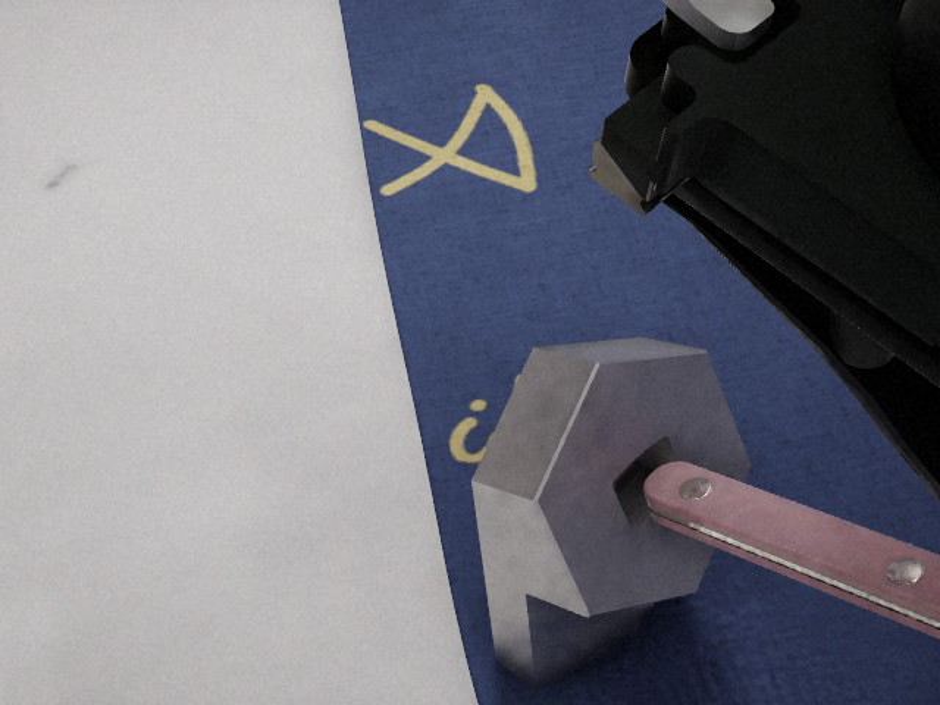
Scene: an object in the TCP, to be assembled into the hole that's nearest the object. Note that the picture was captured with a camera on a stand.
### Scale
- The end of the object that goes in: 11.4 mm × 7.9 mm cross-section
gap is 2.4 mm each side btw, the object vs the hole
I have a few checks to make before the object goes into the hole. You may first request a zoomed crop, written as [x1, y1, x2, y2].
[550, 300, 810, 560]
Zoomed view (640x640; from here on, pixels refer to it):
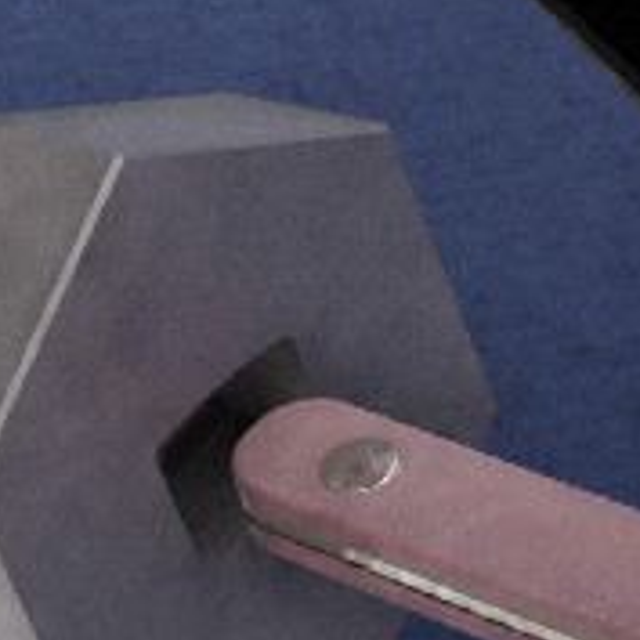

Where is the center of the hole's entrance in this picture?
(247, 450)

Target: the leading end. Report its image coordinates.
(260, 459)

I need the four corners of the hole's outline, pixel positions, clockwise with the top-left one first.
(150, 447), (287, 325), (340, 452), (206, 575)

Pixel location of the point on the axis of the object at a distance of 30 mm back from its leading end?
(563, 576)

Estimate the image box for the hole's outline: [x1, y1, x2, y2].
[150, 325, 340, 575]

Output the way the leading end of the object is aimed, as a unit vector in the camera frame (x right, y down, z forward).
[-0.66, -0.23, 0.72]

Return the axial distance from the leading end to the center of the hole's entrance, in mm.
1.0 mm

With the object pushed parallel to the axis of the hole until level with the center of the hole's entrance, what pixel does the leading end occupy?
(251, 456)

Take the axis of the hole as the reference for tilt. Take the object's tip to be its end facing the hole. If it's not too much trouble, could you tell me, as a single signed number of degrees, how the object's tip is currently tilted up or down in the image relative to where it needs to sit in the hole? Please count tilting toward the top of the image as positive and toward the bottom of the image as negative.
+4°

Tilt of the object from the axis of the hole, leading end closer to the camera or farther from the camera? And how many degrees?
closer, 6°
